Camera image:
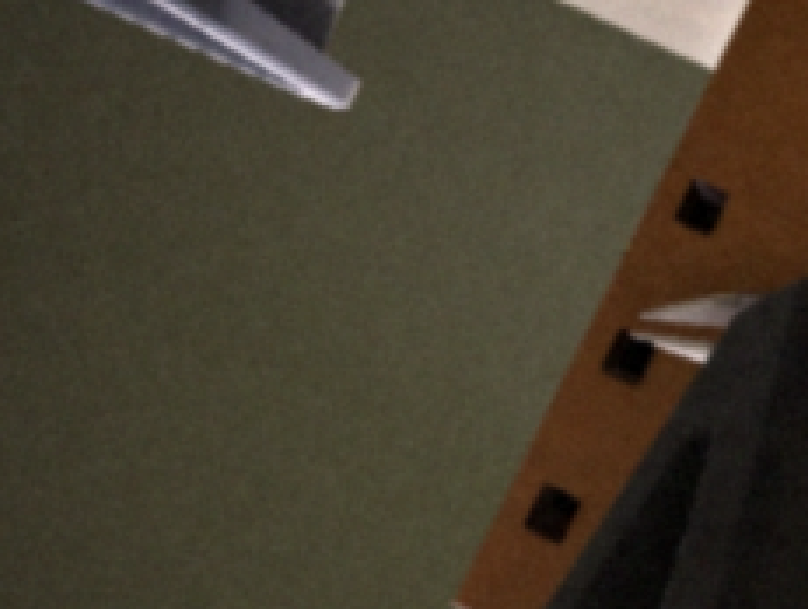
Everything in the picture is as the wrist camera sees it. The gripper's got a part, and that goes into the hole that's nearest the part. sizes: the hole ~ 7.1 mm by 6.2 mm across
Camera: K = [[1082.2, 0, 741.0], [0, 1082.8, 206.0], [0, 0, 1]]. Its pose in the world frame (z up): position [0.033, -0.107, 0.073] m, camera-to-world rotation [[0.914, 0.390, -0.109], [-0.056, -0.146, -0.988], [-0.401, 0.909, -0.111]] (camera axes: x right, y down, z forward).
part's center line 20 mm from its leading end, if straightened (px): [619, 322]
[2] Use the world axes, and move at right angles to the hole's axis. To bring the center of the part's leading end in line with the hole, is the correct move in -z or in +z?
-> +z
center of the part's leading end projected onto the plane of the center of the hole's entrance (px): [635, 325]
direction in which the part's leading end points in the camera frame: [-0.38, 0.07, 0.92]
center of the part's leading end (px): [634, 324]
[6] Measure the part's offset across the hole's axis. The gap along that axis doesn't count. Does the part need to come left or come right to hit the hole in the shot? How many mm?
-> Left, 1 mm
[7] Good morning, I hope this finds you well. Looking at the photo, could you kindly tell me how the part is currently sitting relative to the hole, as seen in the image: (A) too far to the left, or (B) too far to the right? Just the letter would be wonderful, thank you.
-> B
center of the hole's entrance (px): [628, 357]
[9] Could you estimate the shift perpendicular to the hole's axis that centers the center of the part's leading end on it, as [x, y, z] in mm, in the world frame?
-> [1.0, -0.1, 4.7]
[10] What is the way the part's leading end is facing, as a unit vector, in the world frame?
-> [-0.42, -0.90, 0.11]
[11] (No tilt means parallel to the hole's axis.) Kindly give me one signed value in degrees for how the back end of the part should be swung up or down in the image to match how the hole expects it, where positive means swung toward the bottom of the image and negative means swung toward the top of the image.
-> -3°
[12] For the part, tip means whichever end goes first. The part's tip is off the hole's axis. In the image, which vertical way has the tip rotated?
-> Up
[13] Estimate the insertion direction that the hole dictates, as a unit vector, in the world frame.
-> [-0.06, -1.00, 0.00]
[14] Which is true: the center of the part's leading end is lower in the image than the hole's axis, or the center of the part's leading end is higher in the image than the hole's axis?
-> higher
